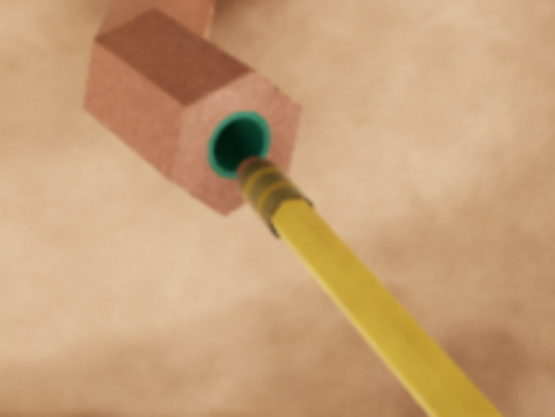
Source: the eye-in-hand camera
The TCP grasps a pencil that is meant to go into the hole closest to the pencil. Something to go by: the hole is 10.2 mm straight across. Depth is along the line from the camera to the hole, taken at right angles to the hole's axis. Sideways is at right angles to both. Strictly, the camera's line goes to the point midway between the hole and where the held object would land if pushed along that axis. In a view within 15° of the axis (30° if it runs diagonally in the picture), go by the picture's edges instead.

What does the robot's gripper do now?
Swing the pencil's rear end 6.7° toward the top of the picture and 5.7° away from the viewer, pivoting on its leading end. Move the pencil 2.3 mm toward the top of the picture and 2.3 mm away from the viewer. Then slide it straight in.
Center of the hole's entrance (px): (239, 145)
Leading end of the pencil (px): (251, 171)
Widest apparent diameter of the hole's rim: 59 px
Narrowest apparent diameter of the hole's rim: 46 px
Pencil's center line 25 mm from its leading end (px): (310, 239)
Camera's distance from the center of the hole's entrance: 23.5 cm
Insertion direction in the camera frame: [-0.50, -0.38, 0.78]
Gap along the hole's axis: 9.8 mm
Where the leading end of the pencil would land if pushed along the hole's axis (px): (222, 149)
